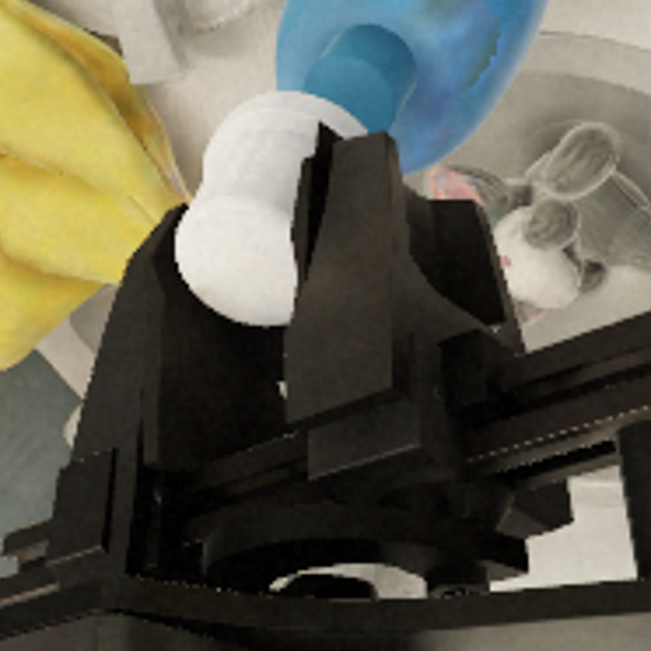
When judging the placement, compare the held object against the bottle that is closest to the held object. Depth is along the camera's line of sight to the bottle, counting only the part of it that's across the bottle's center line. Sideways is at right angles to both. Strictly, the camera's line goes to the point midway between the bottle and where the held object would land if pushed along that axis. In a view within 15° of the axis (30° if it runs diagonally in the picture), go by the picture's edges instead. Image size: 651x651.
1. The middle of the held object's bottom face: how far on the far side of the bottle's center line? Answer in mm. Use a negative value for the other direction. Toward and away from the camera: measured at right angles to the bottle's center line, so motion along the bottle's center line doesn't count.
0.6

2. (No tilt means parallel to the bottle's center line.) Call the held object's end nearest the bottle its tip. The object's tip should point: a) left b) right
b

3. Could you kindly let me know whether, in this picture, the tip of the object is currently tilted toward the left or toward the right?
The tip is tilted toward the left.

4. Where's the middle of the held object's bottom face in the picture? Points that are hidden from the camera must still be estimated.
(299, 169)

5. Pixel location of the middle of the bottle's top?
(347, 101)

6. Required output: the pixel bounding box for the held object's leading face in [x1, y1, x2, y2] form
[215, 90, 387, 243]

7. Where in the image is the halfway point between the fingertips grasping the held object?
(296, 194)

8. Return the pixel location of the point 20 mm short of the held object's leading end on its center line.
(255, 251)

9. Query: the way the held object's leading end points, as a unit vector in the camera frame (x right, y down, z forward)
[0.29, -0.53, 0.80]

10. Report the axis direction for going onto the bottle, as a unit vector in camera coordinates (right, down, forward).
[0.35, -0.51, 0.78]

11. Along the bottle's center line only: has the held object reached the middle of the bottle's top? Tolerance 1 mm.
No

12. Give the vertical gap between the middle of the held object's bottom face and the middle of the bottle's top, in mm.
20.3 mm

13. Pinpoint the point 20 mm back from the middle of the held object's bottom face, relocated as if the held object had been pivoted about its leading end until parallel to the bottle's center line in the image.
(245, 247)

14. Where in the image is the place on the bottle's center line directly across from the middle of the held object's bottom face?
(302, 166)

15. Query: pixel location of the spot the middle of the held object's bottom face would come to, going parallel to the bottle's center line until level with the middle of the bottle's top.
(345, 104)
